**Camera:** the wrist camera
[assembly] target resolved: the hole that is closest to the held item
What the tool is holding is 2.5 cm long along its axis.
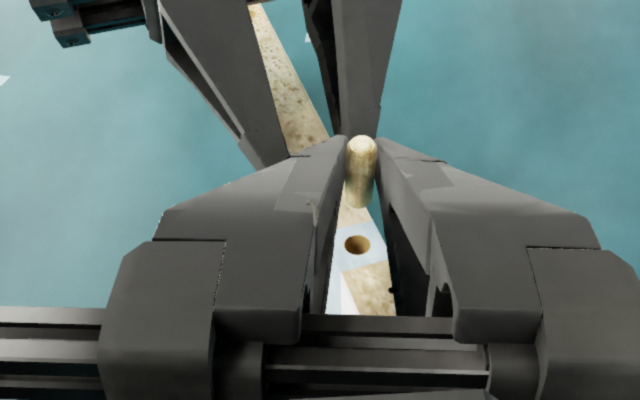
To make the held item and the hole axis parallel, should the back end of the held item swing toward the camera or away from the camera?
Away

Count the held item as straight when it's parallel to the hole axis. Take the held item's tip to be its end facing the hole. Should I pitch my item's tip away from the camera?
No.

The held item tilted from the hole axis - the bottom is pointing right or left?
Left

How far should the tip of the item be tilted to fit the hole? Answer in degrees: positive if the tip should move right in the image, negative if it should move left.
+2°

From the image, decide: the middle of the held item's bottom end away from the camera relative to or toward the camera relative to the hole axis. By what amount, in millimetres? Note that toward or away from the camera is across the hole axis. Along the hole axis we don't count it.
Away, 2.1 mm
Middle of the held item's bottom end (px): (358, 199)
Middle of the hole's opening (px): (357, 244)
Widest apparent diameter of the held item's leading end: 28 px
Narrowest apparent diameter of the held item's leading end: 22 px
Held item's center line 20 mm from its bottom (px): (361, 156)
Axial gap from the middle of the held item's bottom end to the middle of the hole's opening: 17.0 mm
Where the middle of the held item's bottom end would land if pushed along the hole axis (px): (357, 239)
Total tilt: 12°
